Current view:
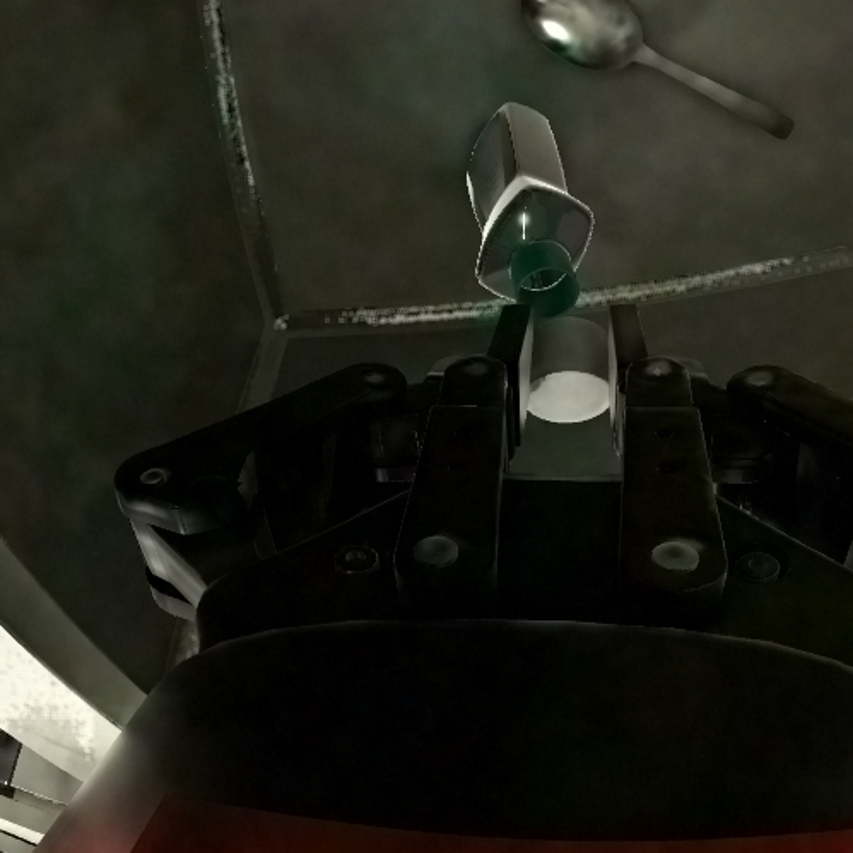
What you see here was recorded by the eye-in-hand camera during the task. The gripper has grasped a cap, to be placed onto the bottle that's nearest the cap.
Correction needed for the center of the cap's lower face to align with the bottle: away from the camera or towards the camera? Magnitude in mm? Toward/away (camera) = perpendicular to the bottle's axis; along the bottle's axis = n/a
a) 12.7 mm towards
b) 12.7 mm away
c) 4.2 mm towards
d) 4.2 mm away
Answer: d
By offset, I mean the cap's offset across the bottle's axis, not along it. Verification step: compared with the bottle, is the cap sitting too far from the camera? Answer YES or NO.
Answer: NO
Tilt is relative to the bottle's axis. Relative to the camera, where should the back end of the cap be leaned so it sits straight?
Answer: Toward the camera
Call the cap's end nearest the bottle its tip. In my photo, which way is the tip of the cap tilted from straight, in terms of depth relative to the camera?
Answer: Toward the camera
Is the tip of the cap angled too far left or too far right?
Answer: Too far right
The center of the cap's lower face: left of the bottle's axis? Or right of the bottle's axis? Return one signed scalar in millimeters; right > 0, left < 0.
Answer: +1.1
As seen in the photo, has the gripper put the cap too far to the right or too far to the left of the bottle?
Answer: It has put it too far to the right.
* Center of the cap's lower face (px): (566, 345)
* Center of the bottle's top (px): (547, 294)
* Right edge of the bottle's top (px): (579, 284)
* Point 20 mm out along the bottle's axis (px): (558, 332)
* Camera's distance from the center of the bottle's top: 20.8 cm
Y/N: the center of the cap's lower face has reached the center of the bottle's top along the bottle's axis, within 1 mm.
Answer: No
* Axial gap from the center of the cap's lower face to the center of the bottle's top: 31.4 mm
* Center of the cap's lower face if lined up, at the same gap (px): (565, 357)
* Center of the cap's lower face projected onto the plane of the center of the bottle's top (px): (547, 282)
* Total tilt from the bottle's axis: 14°
